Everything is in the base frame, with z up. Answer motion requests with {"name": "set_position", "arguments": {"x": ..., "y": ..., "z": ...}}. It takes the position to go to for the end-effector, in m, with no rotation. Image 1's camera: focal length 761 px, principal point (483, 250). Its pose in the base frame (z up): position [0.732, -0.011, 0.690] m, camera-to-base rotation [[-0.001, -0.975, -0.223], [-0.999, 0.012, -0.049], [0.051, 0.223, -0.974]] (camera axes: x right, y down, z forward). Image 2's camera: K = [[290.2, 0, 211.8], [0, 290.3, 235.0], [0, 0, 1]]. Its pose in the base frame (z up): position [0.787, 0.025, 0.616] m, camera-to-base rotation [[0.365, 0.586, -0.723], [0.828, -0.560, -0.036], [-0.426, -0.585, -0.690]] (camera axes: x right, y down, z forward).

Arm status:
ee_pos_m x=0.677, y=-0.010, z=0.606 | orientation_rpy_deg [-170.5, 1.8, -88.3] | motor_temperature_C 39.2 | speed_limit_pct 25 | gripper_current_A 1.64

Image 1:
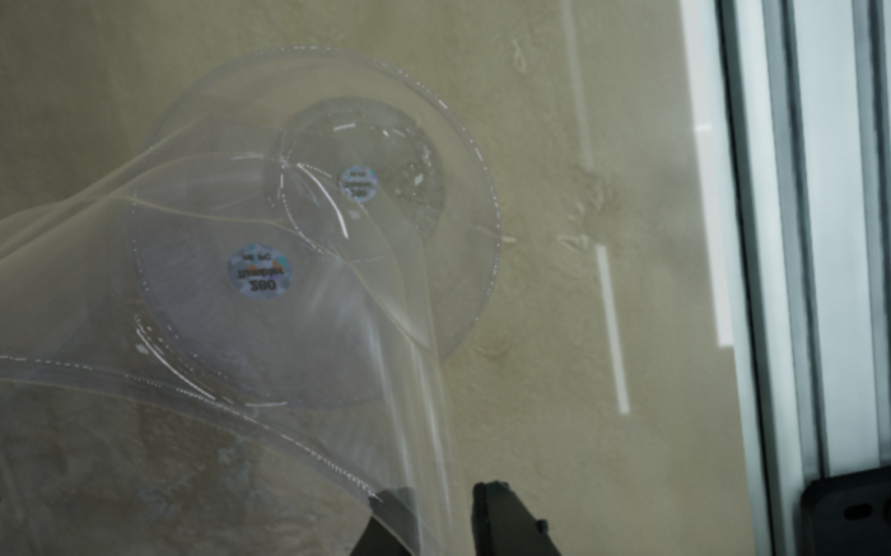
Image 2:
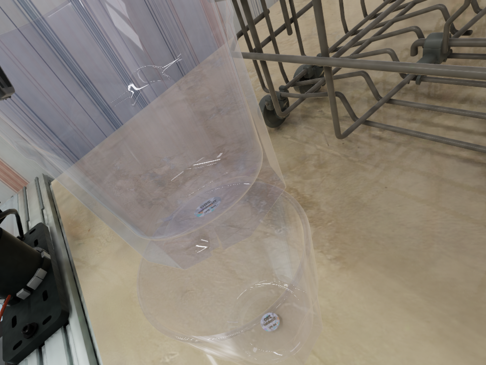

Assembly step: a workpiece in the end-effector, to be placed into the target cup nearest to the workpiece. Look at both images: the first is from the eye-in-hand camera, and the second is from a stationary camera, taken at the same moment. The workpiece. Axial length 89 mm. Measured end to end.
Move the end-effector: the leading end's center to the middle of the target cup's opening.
{"name": "set_position", "arguments": {"x": 0.679, "y": -0.018, "z": 0.590}}

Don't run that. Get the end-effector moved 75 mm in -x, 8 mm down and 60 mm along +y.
{"name": "set_position", "arguments": {"x": 0.602, "y": 0.050, "z": 0.598}}
